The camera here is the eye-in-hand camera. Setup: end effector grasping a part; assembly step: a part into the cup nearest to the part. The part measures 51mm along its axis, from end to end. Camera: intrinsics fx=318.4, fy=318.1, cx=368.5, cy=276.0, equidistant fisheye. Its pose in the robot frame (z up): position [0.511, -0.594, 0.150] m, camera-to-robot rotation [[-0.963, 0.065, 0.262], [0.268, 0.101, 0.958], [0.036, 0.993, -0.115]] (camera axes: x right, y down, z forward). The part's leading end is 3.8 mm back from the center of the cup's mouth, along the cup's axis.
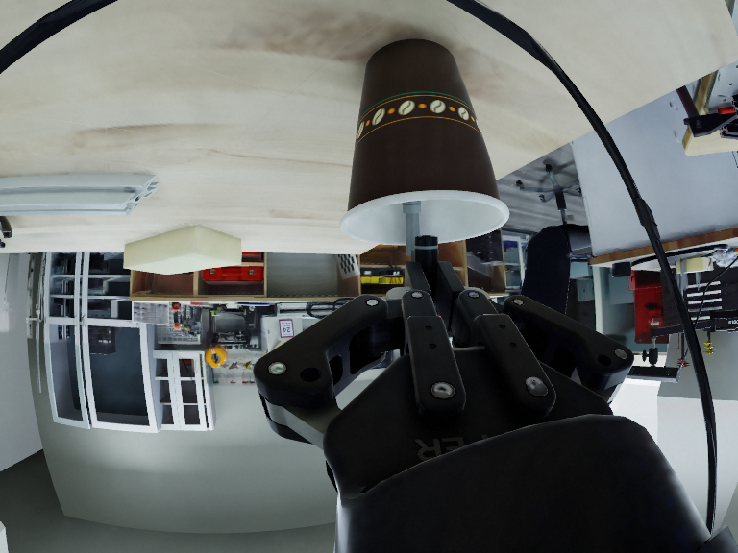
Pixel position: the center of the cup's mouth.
(425, 227)

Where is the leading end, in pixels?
(426, 236)

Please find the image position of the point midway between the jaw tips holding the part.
(426, 278)

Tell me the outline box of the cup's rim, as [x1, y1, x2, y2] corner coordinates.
[345, 200, 503, 244]

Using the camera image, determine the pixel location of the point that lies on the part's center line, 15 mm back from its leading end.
(426, 264)

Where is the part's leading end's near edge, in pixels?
(425, 237)

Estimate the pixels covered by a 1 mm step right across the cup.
1.9

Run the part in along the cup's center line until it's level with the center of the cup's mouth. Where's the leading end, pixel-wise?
(425, 229)

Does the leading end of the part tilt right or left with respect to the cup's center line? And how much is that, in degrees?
3 degrees right

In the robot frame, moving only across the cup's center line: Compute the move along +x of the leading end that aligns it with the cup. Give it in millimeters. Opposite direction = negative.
0

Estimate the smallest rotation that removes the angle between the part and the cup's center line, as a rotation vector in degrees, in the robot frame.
[17, -5, 0]

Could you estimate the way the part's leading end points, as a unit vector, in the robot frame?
[-0.08, -0.30, -0.95]

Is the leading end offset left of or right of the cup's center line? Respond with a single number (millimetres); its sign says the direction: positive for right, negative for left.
0

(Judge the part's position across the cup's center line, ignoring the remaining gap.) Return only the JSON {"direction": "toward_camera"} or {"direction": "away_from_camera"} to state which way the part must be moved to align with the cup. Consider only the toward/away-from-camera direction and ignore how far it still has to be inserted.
{"direction": "toward_camera"}

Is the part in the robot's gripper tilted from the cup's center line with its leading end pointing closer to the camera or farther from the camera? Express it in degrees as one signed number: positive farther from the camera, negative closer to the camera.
-18

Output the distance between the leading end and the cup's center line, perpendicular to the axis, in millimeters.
4
